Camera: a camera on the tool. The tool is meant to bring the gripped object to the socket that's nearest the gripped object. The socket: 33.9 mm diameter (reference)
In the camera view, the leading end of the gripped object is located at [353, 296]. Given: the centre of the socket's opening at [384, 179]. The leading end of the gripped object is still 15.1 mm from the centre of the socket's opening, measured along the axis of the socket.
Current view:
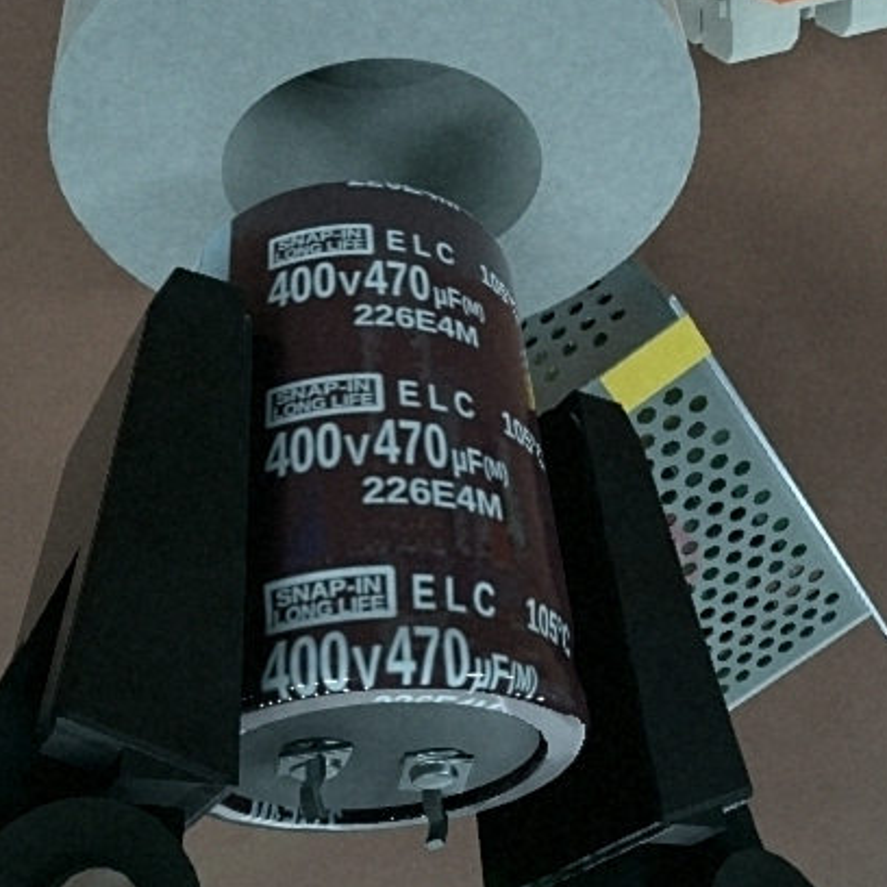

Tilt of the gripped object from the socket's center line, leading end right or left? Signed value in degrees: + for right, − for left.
0
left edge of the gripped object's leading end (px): [190, 304]
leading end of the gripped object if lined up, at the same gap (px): [391, 295]

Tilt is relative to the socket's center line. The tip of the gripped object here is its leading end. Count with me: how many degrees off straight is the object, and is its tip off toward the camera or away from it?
8 degrees, away from the camera.

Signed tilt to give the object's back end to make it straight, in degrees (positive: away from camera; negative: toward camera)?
+8°
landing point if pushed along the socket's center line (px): [348, 179]

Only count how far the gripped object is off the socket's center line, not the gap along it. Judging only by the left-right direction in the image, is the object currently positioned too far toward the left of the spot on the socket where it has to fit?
Yes

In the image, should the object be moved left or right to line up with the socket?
Right
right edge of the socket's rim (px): [541, 173]
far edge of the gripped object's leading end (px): [360, 393]
